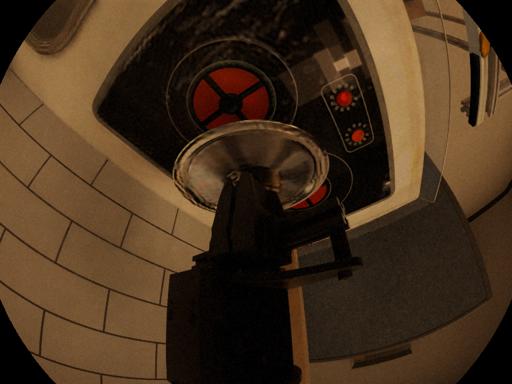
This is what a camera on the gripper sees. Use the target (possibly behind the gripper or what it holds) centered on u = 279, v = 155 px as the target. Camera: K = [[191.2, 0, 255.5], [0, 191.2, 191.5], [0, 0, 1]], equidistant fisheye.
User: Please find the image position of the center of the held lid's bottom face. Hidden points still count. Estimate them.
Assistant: [252, 180]
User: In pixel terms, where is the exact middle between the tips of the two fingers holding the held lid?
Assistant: [248, 183]
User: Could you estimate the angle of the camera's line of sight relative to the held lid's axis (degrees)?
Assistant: 55
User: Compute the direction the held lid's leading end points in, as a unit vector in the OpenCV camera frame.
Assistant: [-0.09, -0.85, 0.52]
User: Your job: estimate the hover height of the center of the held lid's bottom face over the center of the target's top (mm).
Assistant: 35.4
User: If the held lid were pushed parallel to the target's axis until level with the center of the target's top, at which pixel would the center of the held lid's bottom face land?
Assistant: [251, 147]
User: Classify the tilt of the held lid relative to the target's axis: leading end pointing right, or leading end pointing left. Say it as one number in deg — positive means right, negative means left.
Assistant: -2
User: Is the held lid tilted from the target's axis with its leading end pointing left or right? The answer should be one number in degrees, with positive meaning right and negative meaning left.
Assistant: -2
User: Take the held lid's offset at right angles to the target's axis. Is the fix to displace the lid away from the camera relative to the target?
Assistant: Yes
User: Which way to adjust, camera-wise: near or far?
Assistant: Far.
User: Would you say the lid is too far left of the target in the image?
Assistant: Yes
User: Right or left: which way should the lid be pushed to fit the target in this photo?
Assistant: It should be pushed to the right.
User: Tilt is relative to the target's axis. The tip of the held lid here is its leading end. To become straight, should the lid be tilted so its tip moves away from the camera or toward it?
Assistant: It should be tilted so its tip moves away from the camera.
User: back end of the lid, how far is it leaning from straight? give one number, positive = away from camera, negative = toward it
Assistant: +10°
